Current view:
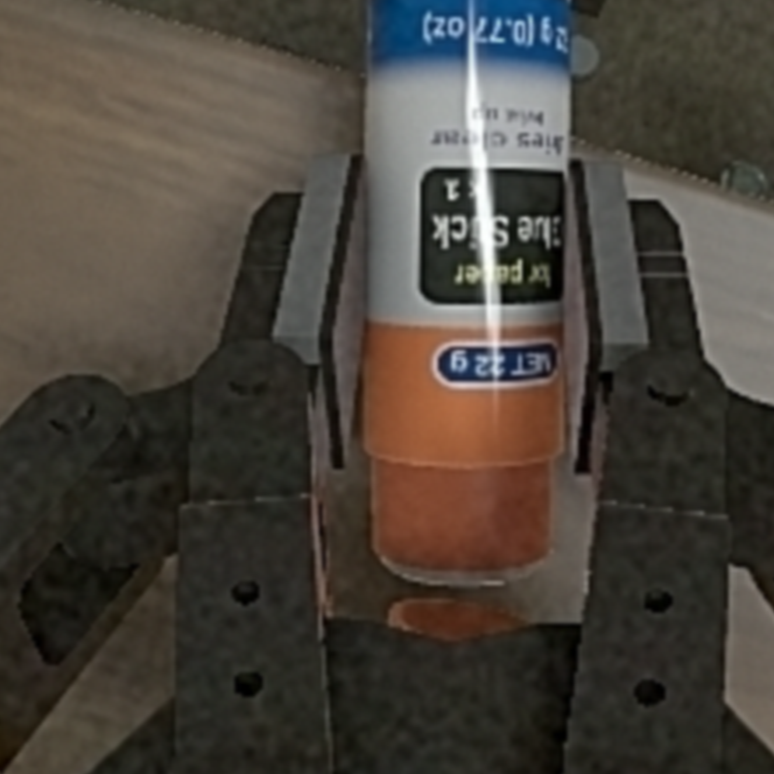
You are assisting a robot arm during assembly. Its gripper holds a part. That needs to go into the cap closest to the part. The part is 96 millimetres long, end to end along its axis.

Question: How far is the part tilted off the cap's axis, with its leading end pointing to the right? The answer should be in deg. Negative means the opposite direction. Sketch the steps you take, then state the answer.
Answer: Leading end at (461, 563)
50 mm back along its center line: (466, 204)
If it were straight, that would be at (539, 213)
The difference has a component of 72.0 px to the left
At about 7.33 px/mm, that's 72.0 / 7.33 = 9.8 mm
Its tail end leans asin(9.8 / 50) = 11° that way, so its leading end points to the right
Answer: 11
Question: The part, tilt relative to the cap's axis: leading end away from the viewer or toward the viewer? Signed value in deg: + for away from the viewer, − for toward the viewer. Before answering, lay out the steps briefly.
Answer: If it were straight, the part would be seen about 77° from end-on
It's seen about 73° from end-on
Its tail end leans 77 - 73 = 4° toward the viewer, so its leading end points away from the viewer
Answer: 4
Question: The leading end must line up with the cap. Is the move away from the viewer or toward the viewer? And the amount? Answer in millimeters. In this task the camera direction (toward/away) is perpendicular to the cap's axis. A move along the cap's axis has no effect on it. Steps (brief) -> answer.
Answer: Leading end at (461, 563), cap at (476, 626)
Gap along the axis ≈ 13.5 mm
Pushed straight in, it lands at (441, 652)
Its miss has a component of 32.6 px toward the viewer
Scale that way ≈ 1.9 px/mm
Offset = 32.6 / 1.9 = 17.2 mm
Answer: 17.2 mm away
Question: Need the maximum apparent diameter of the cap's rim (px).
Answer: 161
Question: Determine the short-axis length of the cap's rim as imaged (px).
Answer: 44
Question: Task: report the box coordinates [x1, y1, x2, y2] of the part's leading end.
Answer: [380, 542, 543, 587]
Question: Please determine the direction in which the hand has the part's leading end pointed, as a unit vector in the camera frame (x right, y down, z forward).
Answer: [-0.01, 1.00, 0.05]
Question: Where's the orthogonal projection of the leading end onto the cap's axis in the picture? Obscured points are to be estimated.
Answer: (495, 545)
